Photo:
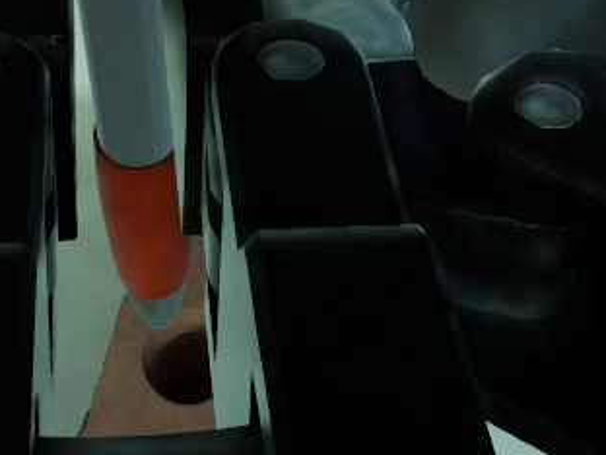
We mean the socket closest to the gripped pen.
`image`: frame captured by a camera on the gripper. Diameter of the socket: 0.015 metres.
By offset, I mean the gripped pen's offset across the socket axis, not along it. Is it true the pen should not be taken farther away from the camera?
No
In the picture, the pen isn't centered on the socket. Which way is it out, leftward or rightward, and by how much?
Leftward, 3 mm
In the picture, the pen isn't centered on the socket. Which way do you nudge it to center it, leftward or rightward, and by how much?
Rightward, 3 mm
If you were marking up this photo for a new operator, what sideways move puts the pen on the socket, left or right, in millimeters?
Right, 3 mm
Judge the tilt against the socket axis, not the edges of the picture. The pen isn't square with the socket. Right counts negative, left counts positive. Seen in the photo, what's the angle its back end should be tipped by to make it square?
2.8°
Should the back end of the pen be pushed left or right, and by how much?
Left, 2.8°
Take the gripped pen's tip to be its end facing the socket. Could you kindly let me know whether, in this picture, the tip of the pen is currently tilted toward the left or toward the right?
The tip is tilted toward the left.
